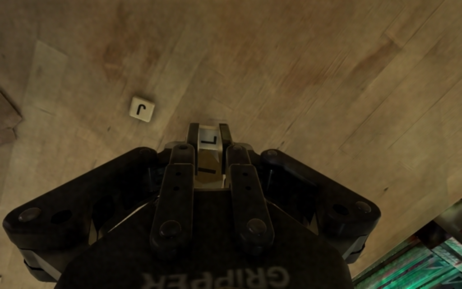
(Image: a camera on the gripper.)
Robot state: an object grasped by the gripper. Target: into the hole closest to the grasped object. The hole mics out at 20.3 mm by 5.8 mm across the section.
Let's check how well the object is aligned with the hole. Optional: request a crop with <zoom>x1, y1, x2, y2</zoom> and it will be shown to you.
<zoom>170, 110, 270, 210</zoom>
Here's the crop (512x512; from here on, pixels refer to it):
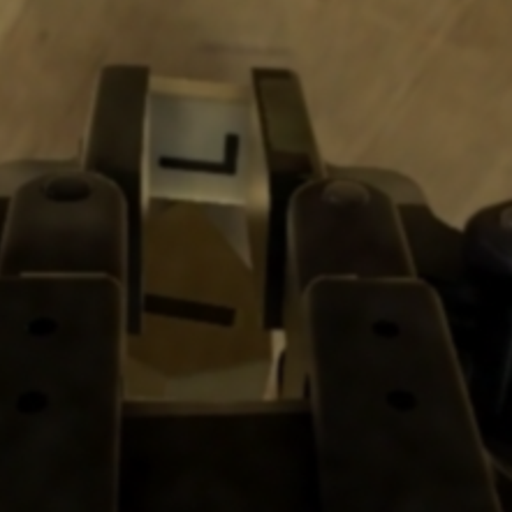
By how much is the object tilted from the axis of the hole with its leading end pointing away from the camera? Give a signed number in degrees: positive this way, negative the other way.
11
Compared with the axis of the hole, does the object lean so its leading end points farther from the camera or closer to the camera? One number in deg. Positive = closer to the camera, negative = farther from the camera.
-11
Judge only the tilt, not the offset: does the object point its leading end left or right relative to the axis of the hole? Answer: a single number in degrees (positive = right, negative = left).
8
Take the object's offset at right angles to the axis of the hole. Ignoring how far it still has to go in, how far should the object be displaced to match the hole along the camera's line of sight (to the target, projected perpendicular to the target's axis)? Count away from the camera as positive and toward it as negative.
+4.8 mm
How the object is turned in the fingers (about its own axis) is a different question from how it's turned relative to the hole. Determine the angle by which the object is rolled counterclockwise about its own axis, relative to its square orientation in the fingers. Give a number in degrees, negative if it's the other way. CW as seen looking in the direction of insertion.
-7
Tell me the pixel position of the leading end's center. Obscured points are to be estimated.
(200, 194)
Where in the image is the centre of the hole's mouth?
(175, 307)
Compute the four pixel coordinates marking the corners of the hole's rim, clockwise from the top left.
(116, 288), (236, 308), (235, 328), (112, 307)
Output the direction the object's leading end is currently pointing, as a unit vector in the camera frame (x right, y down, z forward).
[-0.09, 0.80, 0.59]
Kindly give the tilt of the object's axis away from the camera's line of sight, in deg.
53
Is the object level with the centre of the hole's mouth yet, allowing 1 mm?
no
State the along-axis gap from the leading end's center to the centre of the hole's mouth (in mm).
24.0
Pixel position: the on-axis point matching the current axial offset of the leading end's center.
(202, 180)
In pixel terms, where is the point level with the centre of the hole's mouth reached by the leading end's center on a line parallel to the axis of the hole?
(172, 324)
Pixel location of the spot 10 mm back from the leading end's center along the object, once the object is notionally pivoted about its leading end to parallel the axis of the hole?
(212, 136)
